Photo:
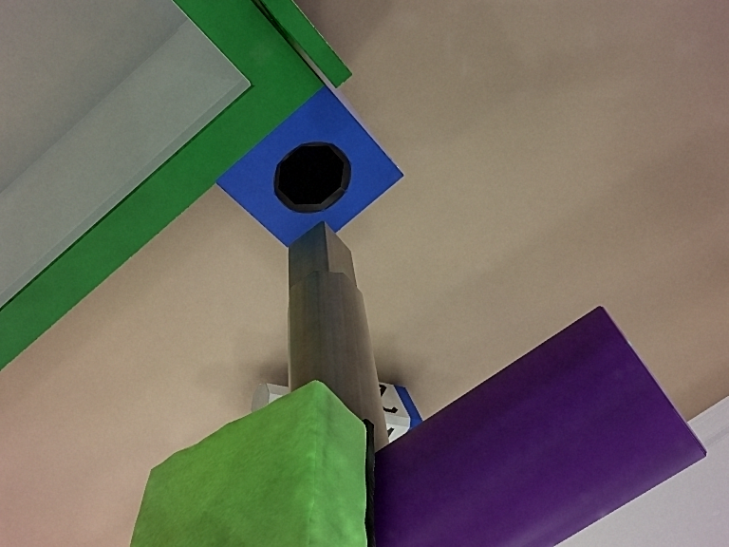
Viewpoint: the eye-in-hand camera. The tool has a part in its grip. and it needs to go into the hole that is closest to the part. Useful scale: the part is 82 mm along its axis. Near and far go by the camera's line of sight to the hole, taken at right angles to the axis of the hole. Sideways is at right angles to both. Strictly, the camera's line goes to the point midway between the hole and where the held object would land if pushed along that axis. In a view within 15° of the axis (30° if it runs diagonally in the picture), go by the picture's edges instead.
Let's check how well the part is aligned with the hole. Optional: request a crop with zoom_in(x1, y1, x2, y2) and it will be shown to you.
zoom_in(100, 50, 440, 390)
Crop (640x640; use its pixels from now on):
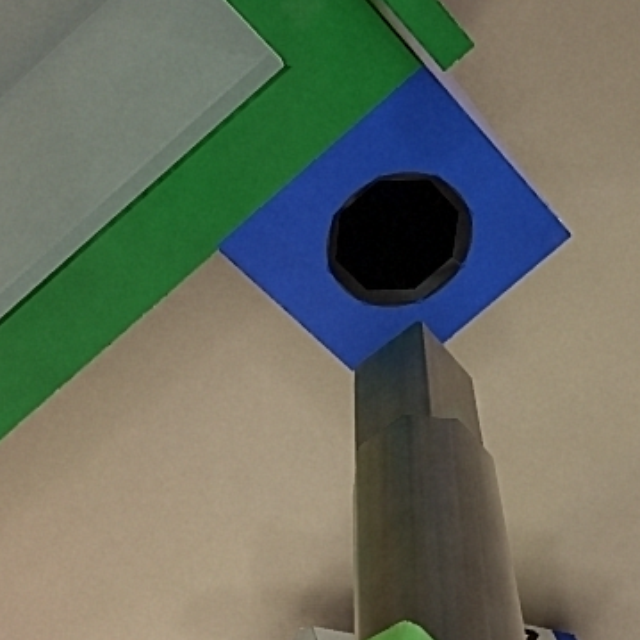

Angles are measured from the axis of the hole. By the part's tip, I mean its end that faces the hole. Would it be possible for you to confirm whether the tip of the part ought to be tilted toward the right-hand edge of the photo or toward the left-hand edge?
It ought to be tilted toward the left-hand edge.

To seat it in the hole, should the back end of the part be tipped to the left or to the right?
right

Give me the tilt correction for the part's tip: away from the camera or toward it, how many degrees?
Toward the camera, 13°

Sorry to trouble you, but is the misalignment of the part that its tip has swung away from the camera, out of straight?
Yes

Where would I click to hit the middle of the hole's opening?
(400, 241)

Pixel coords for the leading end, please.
(411, 361)

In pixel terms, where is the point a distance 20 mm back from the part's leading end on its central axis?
(421, 465)

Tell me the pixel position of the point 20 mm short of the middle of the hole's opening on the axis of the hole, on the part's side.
(456, 340)

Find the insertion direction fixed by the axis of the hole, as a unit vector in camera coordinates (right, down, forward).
[-0.32, -0.56, 0.77]

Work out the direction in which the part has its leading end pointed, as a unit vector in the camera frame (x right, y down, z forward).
[-0.09, -0.46, 0.88]

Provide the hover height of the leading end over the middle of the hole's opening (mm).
22 mm

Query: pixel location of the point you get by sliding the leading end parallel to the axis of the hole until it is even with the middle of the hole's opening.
(354, 250)

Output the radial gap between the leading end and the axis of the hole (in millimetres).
5 mm
